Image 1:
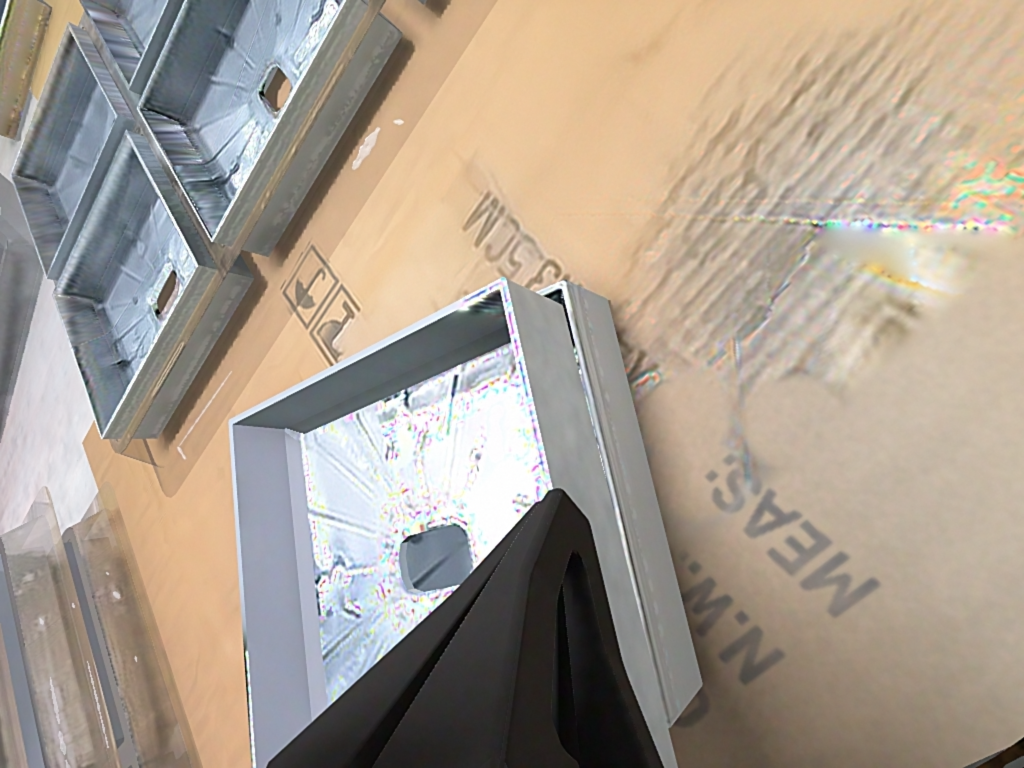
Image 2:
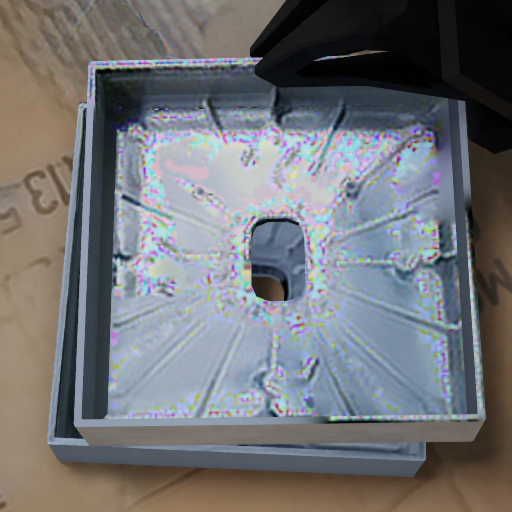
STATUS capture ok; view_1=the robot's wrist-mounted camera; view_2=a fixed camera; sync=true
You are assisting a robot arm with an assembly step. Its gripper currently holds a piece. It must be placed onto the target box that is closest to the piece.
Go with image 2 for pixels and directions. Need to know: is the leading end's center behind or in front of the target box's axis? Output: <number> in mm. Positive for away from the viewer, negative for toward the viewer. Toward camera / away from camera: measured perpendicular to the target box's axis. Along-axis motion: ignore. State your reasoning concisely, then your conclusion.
Image 2: leading end at (278, 262), target box at (244, 273)
Image 1: leading end at (440, 558), target box at (446, 520)
Let g be the gap along the axis, d the offset away from image 2's camera, and s the offset to the right in image 2
s ≈ 11.7 mm
In image 2 it looks 4.4 mm out along the axis: 0.33 g + 0.94 d - 0.04 s = 4.4
In image 1 it looks 3.8 mm out along the axis: 0.65 g - 0.76 d + 0.03 s = 3.8
Solving: g = 8.1 mm, d = 2.4 mm
Answer: 2.4

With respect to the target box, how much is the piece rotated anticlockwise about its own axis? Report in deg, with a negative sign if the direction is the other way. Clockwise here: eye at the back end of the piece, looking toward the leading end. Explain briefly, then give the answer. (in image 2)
Across its leading end, its midline runs from (95, 266) to (463, 258)
Matched to the target box, that would run from (95, 258) to (463, 267)
So it's rolled about 3° anticlockwise
Answer: 3

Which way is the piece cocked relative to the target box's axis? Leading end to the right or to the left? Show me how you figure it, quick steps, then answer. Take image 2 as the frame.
Leading end at (278, 262)
30 mm back along its center line: (275, 232)
If it were straight, that would be at (281, 232)
The difference has a component of 6.0 px to the left
At about 2.99 px/mm, that's 6.0 / 2.99 = 2.0 mm
Its back end leans asin(2.0 / 30) = 4° that way, so its leading end points to the right
Answer: Right
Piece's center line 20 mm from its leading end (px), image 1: (396, 565)
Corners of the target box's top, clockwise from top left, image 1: (305, 390), (567, 277), (673, 729), (346, 719)
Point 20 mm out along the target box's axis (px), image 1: (405, 528)
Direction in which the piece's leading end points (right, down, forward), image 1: [0.56, 0.13, 0.82]
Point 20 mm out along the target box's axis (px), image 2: (245, 254)
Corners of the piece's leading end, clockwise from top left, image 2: (101, 101), (452, 92), (474, 441), (88, 447)
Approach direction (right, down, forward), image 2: [-0.02, 0.34, 0.94]
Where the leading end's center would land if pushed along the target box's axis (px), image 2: (277, 270)
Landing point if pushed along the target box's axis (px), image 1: (455, 554)
